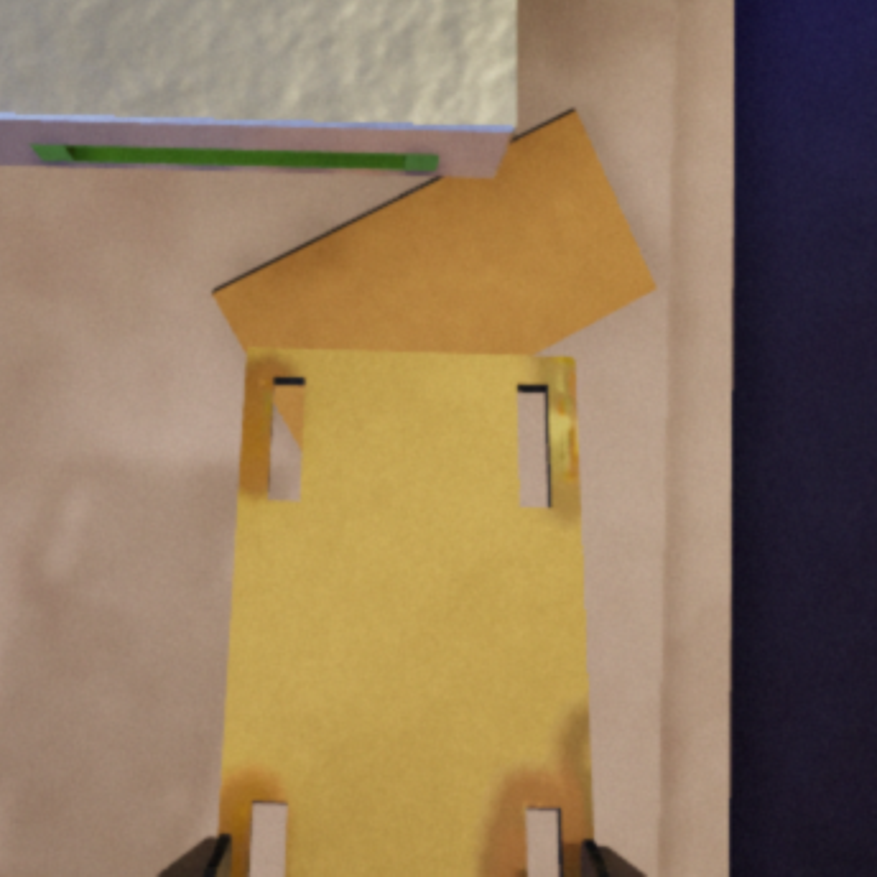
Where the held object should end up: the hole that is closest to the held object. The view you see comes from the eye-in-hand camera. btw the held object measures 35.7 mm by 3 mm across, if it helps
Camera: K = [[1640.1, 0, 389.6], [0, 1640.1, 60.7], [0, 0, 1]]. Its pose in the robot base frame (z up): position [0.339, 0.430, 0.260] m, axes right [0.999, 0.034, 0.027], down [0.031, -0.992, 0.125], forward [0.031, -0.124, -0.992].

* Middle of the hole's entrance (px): [237, 157]
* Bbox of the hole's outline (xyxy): [64, 146, 406, 168]
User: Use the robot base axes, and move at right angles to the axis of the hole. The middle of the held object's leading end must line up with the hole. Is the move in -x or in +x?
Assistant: -x
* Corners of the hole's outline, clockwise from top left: [64, 146], [406, 155], [404, 168], [74, 160]
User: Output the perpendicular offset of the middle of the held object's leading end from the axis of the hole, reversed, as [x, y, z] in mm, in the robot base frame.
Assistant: [-20.6, -4.5, -10.3]
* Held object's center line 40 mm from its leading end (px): [406, 751]
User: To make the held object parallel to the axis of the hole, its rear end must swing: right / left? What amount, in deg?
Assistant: 0°
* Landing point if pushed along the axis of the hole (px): [414, 140]
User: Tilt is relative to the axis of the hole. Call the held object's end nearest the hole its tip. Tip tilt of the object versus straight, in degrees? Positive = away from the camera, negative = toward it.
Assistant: +12°
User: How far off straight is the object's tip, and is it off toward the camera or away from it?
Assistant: 12°, away from the camera
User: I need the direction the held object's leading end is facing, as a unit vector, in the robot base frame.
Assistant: [0.00, 0.81, -0.58]
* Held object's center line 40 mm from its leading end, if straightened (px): [404, 750]
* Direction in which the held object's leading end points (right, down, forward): [0.02, -0.88, 0.48]
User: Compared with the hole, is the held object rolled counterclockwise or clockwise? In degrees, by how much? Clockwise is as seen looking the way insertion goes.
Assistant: Clockwise, 1°
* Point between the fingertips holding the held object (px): [406, 870]
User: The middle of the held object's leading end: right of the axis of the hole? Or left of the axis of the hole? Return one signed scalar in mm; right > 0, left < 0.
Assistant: +20.5
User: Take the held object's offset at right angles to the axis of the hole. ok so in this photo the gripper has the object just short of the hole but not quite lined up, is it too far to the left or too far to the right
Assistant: too far to the right
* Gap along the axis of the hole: 24.2 mm
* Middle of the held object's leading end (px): [410, 356]
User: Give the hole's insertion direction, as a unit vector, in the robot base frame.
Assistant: [0.00, 0.92, -0.40]
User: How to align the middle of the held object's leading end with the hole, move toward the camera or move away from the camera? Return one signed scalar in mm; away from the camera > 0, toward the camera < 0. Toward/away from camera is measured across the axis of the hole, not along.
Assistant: +11.4
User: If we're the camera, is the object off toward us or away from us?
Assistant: toward us
